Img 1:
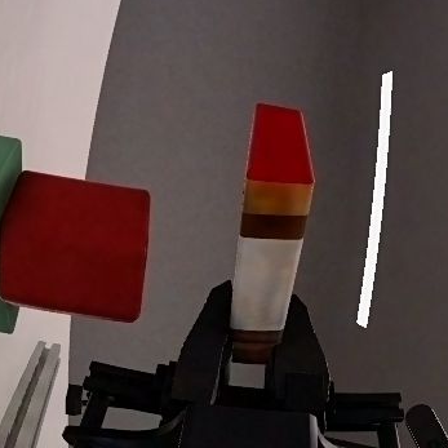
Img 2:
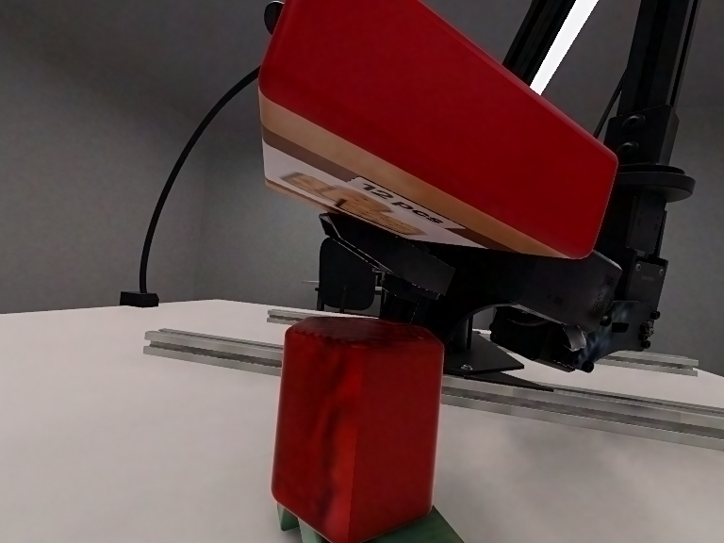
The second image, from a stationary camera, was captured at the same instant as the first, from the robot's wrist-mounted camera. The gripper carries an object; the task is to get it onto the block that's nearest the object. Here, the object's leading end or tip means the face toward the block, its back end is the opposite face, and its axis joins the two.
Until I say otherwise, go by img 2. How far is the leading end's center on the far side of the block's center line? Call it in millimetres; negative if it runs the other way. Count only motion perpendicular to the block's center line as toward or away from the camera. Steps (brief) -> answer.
Img 2: leading end at [363, 210], block at [364, 326]
Img 1: leading end at [238, 235], block at [142, 257]
Let g be the gap along the axis, d the offset away from img 2's camera, and s the offset to the right in img 2
s ≈ -2.8 mm
In img 2 it looks 27.9 mm out along the axis: 0.99 g + 0.17 d = 27.9
In img 1 it looks -10.4 mm across the axis (down is positive): 0.93 d + 0.37 s = -10.4
Solving: g = 29.9 mm, d = -10.1 mm
So: -10.1
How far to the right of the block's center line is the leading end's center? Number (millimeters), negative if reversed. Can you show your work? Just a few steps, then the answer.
Leading end at [363, 210], block at [364, 326]
Gap along the axis ≈ 30.0 mm
Pushed straight on, it lands at [352, 332]
Its miss has a component of 10.7 px left
Scale that way ≈ 3.84 px/mm
Offset = 10.7 / 3.84 = 2.8 mm
So: -2.8
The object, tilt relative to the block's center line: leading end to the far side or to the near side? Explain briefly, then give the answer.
Leading end at [363, 210]
10 mm back along its center line: [377, 171]
If it were straight, that would be at [366, 170]
The difference has a component of 1.2 px to the near side
At about 1.61 px/mm, that's 1.2 / 1.61 = 0.7 mm
Its back end leans asin(0.7 / 10) = 4° that way, so its leading end points to the far side
So: Far side
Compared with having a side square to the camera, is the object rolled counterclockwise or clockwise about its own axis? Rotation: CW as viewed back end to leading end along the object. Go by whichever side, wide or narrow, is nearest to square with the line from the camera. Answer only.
Counterclockwise
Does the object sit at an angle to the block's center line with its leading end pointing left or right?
Left
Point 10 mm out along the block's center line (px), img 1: [174, 261]
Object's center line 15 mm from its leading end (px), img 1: [284, 240]
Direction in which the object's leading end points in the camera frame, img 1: [-0.99, -0.11, 0.00]
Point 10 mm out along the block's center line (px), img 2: [367, 290]
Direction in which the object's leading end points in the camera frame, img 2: [-0.35, 0.93, 0.05]
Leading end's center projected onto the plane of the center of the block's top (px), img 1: [146, 224]
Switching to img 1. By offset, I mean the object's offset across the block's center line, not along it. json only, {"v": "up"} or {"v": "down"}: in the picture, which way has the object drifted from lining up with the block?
{"v": "up"}
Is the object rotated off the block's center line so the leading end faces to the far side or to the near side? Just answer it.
Far side
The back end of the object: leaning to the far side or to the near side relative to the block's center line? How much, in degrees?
Near side, 16°
